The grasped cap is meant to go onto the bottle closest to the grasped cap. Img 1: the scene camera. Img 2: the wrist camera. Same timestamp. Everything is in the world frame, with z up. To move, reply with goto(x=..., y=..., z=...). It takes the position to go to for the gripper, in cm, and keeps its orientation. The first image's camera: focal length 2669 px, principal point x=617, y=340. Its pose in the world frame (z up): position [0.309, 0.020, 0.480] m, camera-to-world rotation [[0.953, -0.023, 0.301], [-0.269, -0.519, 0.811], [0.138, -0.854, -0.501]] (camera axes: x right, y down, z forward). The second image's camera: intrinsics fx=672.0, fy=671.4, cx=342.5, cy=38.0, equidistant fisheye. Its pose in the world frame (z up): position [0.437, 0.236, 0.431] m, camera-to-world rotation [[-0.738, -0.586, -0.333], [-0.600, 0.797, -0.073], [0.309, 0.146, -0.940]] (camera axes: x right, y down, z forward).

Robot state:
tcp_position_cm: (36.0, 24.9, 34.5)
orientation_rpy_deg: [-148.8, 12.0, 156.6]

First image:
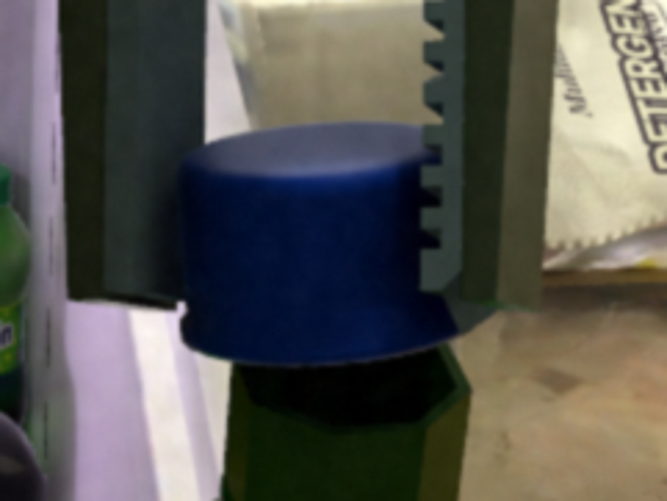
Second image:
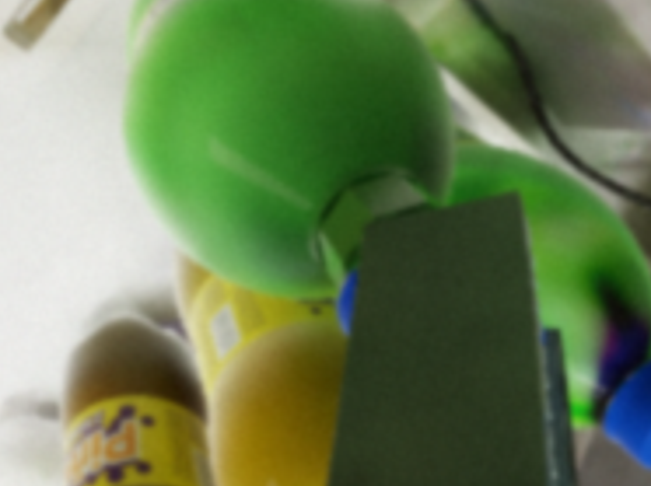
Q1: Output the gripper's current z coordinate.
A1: 34.5 cm
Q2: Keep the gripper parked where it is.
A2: goto(x=36.0, y=24.9, z=34.5)
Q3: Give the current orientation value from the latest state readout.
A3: [-148.8, 12.0, 156.6]
